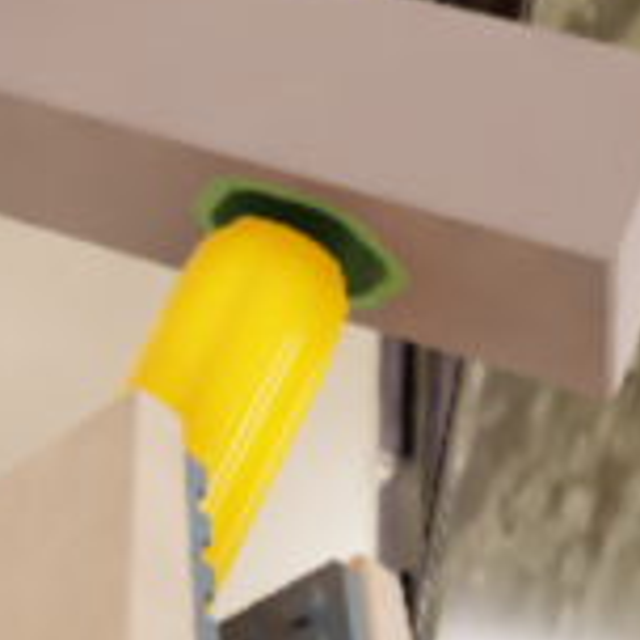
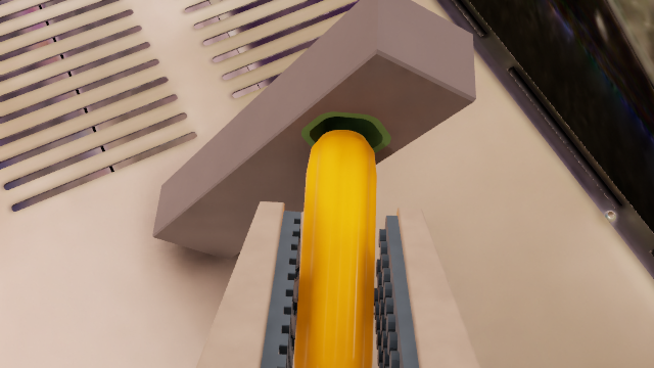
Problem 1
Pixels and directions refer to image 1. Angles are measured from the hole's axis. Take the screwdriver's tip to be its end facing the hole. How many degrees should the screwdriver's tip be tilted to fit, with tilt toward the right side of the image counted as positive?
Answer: -2°
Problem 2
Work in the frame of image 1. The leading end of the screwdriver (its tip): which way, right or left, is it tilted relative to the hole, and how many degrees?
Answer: Right, 2°
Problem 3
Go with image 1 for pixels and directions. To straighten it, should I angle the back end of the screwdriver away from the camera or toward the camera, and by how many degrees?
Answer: Toward the camera, 3 degrees
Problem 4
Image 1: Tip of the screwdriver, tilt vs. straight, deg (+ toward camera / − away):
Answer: 3°
